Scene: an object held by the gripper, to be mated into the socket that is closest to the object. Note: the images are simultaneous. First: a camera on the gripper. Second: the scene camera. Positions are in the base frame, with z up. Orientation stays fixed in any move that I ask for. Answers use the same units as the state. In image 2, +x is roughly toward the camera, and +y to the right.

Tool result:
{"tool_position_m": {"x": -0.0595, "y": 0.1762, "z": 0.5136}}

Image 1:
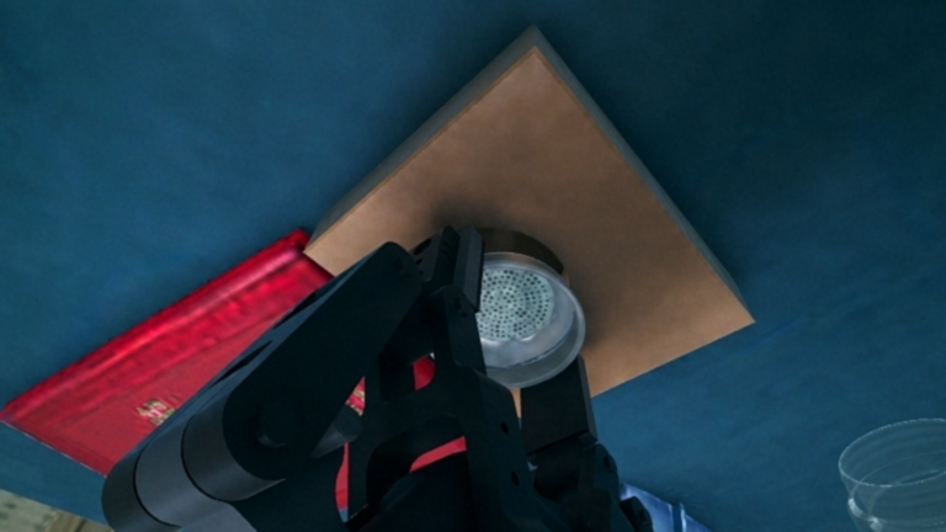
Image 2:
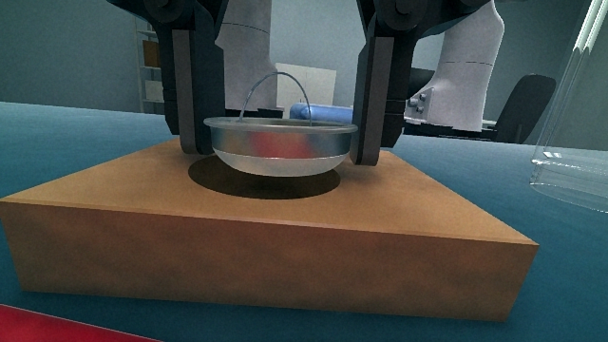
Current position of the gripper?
{"x": -0.0595, "y": 0.1762, "z": 0.5136}
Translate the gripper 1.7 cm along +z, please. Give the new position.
{"x": -0.0595, "y": 0.1762, "z": 0.5306}
